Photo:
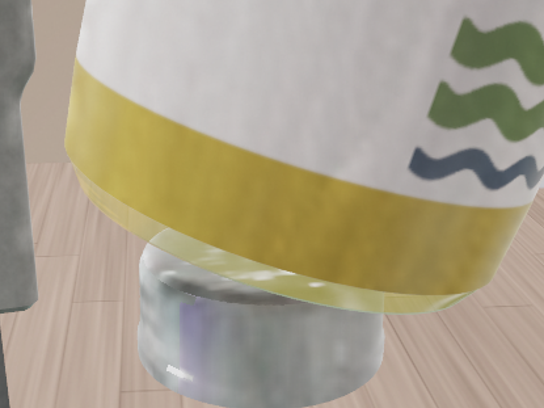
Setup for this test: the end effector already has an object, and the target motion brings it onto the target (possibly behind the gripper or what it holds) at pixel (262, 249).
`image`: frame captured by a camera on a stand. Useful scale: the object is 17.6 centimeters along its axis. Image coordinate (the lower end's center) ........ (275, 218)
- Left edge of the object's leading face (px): (75, 160)
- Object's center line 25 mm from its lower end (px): (330, 48)
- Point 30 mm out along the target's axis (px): (267, 58)
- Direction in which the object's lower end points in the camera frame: [-0.28, 0.89, 0.37]
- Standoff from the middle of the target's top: 9.0 mm
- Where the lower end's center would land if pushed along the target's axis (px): (274, 274)
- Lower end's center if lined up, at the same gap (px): (264, 195)
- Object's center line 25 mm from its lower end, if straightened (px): (281, 42)
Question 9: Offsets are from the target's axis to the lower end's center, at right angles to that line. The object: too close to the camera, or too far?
Too close
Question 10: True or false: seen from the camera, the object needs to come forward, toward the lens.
False
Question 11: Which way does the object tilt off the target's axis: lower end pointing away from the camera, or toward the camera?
Toward
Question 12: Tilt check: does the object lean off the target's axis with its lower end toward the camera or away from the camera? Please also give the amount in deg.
Toward, 3°
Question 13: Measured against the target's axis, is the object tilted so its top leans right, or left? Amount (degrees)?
Right, 15°
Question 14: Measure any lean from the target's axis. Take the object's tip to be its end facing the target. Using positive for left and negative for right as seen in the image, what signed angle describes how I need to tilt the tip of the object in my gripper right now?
-15°
